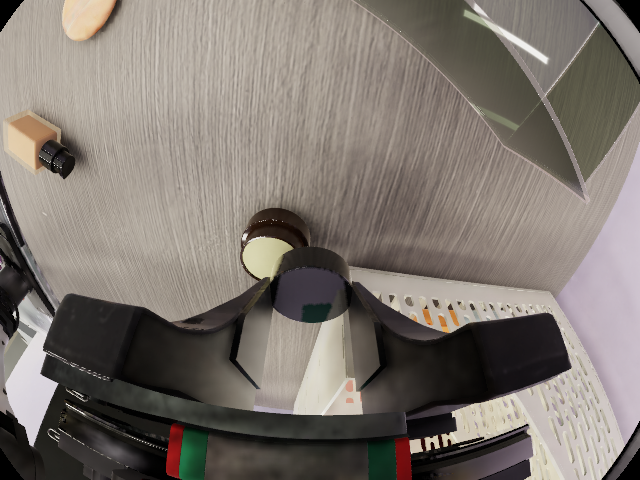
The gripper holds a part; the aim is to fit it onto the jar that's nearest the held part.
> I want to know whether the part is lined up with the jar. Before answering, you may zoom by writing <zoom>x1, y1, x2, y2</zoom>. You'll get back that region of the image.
<zoom>210, 150, 450, 390</zoom>
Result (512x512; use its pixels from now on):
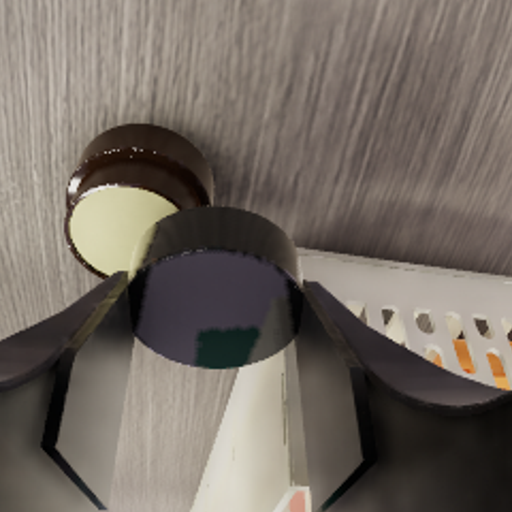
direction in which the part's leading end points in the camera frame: [0.00, -0.59, 0.81]
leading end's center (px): [215, 272]
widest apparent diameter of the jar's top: 138 px
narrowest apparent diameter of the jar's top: 103 px
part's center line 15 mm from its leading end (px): [214, 314]
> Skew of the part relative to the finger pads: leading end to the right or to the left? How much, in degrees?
0 degrees
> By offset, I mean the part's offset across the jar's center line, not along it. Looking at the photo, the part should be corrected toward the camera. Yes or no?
No
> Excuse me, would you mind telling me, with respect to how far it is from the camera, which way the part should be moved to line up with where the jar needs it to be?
Farther from the camera
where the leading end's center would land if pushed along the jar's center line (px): [218, 239]
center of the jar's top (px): [130, 239]
